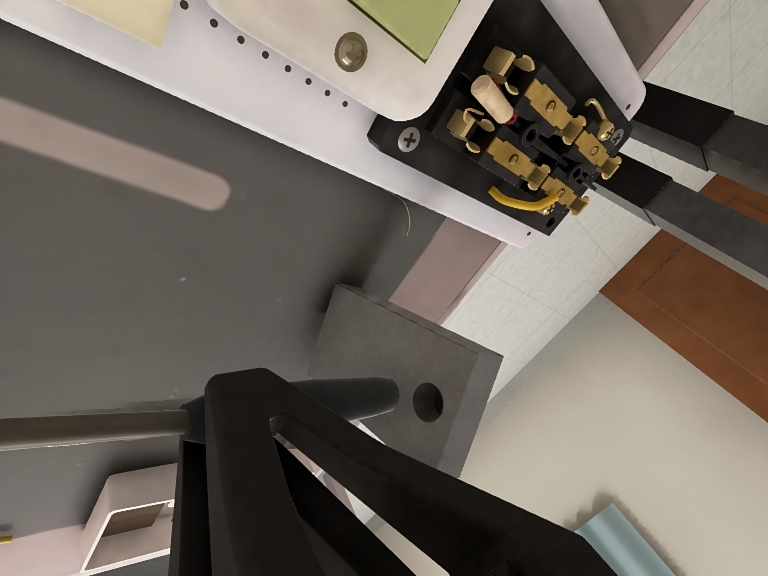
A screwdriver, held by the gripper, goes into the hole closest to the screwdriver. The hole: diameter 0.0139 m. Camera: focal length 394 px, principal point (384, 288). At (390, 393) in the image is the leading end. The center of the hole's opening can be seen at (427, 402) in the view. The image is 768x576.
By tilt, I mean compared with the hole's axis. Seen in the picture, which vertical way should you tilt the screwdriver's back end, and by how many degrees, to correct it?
Up, 3°
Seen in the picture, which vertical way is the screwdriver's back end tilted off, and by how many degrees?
Down, 3°
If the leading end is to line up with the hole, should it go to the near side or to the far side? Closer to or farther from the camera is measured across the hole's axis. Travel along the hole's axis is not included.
Far side
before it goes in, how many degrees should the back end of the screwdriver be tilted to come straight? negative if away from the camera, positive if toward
-3°
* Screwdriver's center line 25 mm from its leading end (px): (331, 400)
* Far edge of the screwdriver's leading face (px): (379, 394)
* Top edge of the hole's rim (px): (426, 382)
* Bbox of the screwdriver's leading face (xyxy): [379, 378, 402, 409]
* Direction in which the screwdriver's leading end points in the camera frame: [0.66, 0.12, 0.74]
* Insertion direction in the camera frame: [0.71, 0.16, 0.69]
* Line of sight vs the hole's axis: 39°
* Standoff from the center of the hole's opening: 21 mm
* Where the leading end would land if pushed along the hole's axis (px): (430, 392)
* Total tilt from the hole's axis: 5°
